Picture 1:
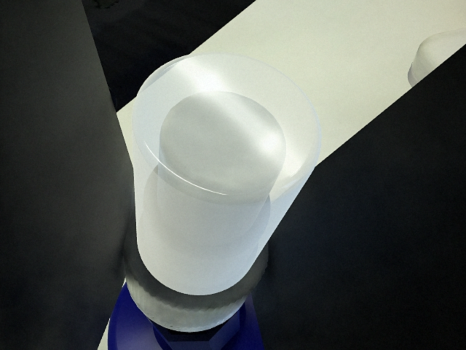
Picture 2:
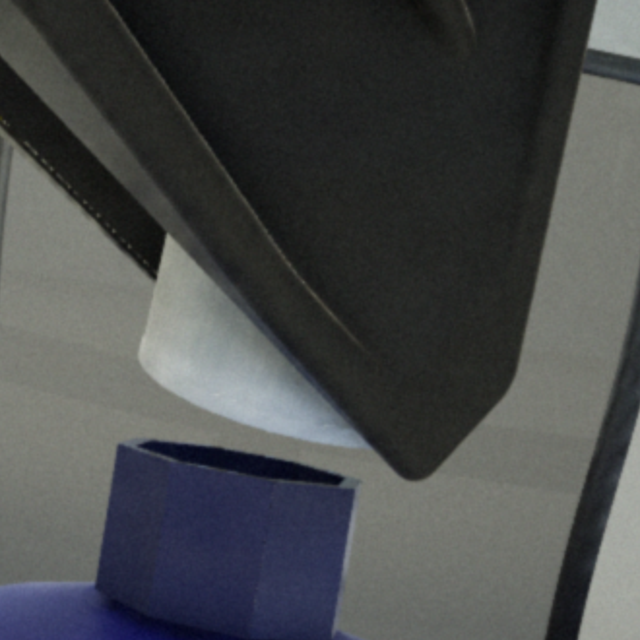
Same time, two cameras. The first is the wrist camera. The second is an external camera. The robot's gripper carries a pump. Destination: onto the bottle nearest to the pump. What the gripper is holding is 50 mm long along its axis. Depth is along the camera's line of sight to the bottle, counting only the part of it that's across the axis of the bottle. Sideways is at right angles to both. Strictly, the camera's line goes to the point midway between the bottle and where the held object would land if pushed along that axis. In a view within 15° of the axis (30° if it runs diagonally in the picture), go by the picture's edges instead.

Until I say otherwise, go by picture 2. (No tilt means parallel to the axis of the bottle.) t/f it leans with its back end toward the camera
true

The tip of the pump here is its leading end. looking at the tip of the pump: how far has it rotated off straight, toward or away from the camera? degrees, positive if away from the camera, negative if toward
+14°

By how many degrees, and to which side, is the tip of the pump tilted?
4° to the left

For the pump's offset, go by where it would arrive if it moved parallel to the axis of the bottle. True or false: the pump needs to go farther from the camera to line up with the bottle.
False

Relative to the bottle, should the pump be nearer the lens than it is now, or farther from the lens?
Nearer

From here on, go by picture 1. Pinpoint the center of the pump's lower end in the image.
(190, 264)

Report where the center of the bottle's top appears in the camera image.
(191, 293)

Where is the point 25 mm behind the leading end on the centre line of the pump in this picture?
(204, 214)

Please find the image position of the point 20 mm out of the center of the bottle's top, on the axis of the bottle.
(176, 254)

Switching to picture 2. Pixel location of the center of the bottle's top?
(240, 461)

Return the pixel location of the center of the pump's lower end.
(290, 387)

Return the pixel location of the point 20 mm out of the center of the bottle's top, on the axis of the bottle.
(276, 240)

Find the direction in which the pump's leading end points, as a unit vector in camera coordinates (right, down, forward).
[-0.17, 0.95, 0.26]

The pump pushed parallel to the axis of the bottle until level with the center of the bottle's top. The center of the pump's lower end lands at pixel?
(278, 466)

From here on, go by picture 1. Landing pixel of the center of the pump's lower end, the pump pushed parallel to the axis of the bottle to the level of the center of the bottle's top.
(195, 277)

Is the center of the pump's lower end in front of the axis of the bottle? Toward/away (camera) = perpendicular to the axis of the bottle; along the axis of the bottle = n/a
No

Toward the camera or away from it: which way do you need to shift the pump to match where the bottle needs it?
Toward
